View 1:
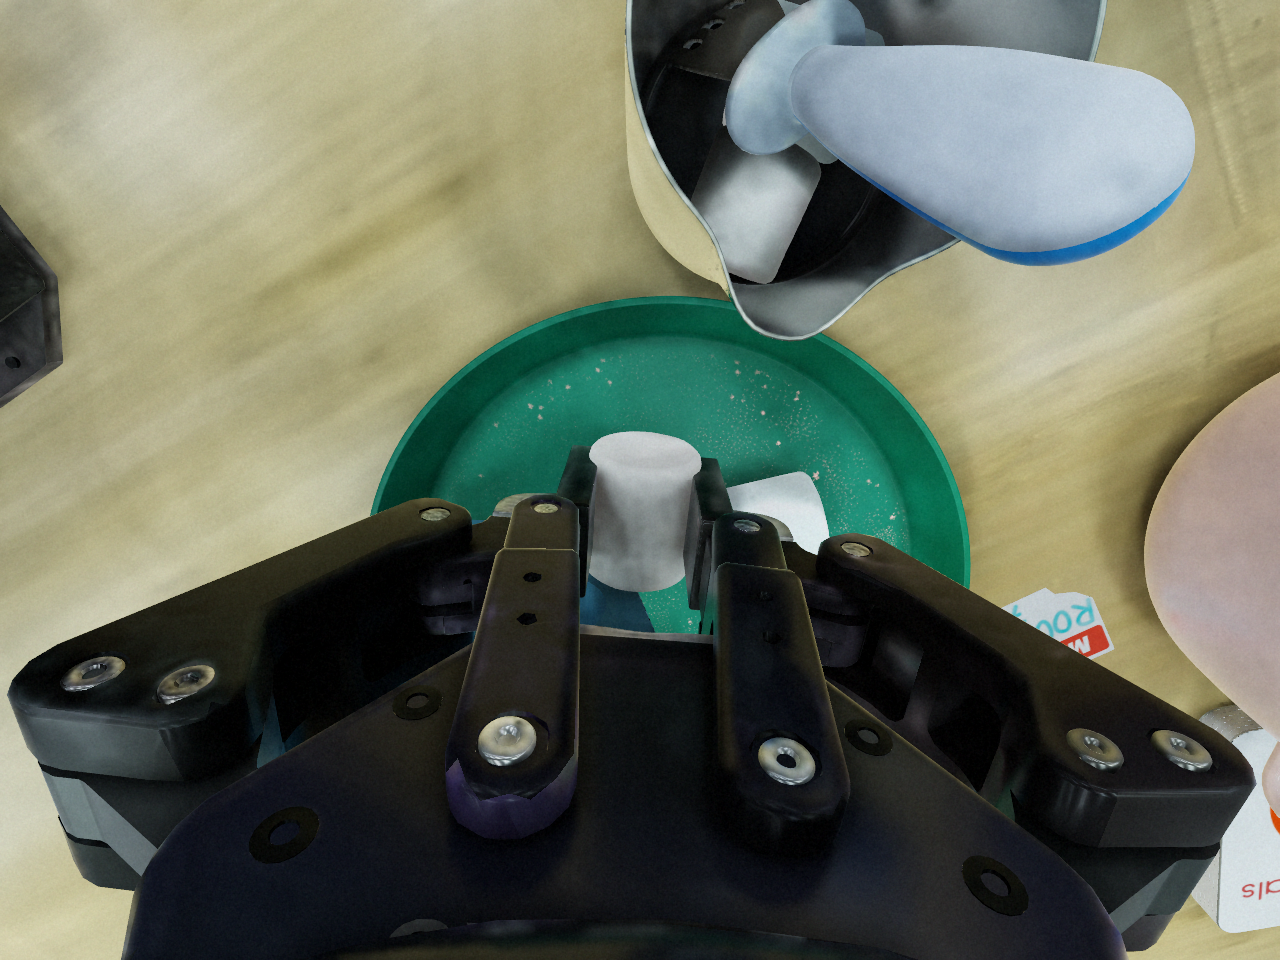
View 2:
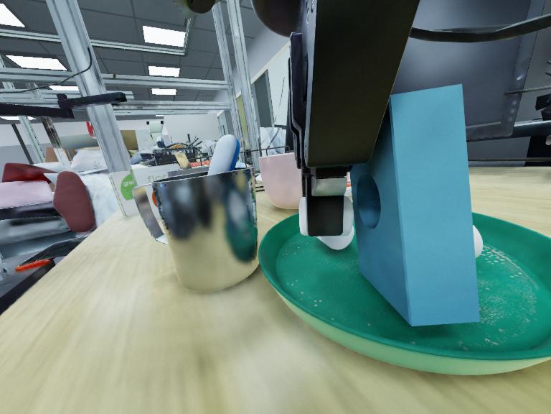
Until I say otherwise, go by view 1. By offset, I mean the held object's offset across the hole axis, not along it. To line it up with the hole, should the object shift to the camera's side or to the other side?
the camera's side
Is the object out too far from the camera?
Yes
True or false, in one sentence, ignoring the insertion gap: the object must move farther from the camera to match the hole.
False, it must not move farther from the camera.
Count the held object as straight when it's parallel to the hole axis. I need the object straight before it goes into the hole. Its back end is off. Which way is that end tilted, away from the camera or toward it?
Toward the camera.
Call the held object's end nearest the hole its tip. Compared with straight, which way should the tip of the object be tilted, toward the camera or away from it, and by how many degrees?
Toward the camera, 7.0°
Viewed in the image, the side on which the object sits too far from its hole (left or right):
Right
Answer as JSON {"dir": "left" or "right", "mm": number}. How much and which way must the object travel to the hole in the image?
{"dir": "left", "mm": 22.8}
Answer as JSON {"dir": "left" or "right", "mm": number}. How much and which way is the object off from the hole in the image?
{"dir": "right", "mm": 22.8}
